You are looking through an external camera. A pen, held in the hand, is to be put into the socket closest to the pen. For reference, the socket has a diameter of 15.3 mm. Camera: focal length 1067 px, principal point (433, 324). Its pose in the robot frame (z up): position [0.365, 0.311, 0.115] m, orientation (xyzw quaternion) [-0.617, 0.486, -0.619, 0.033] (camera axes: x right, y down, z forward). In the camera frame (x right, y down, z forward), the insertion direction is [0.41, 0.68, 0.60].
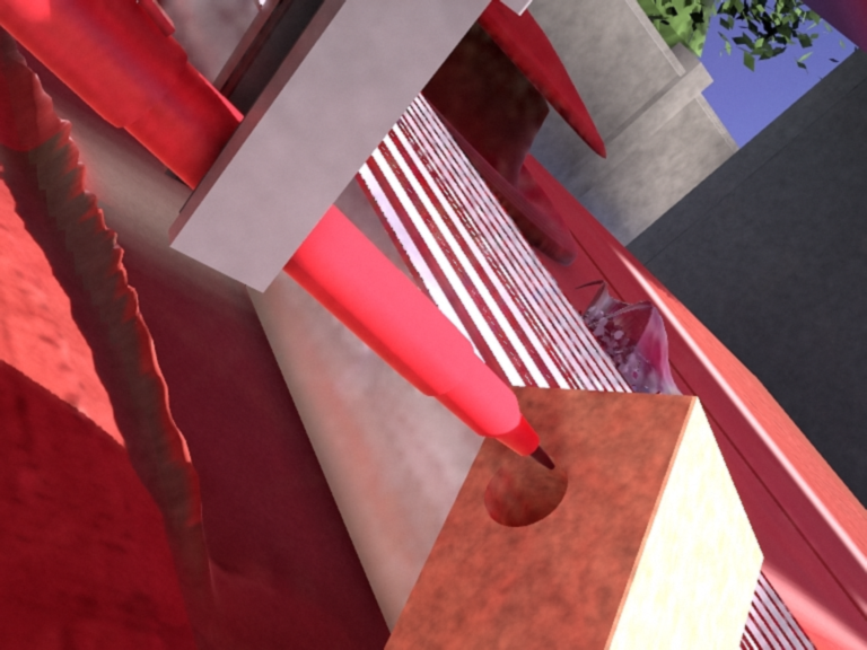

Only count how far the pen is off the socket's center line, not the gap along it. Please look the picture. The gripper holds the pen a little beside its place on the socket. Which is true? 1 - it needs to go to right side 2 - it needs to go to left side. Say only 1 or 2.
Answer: 2
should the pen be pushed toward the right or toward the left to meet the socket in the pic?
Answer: toward the left
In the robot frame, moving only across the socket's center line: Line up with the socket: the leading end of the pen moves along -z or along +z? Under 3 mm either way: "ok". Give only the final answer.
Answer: -z
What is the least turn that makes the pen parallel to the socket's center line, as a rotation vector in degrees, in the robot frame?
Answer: [12, 0, 0]
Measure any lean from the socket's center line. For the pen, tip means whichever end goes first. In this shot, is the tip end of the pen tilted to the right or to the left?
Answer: It's tilted to the right.
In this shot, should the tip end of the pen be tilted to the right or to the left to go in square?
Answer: It should be tilted to the left.
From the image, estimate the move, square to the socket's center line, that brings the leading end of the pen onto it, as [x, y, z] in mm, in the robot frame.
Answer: [-0.1, 1.6, -5.7]
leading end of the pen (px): (553, 468)
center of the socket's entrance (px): (525, 489)
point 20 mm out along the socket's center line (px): (480, 415)
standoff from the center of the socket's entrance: 1.2 mm
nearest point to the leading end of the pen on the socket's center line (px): (522, 485)
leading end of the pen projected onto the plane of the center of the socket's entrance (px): (556, 472)
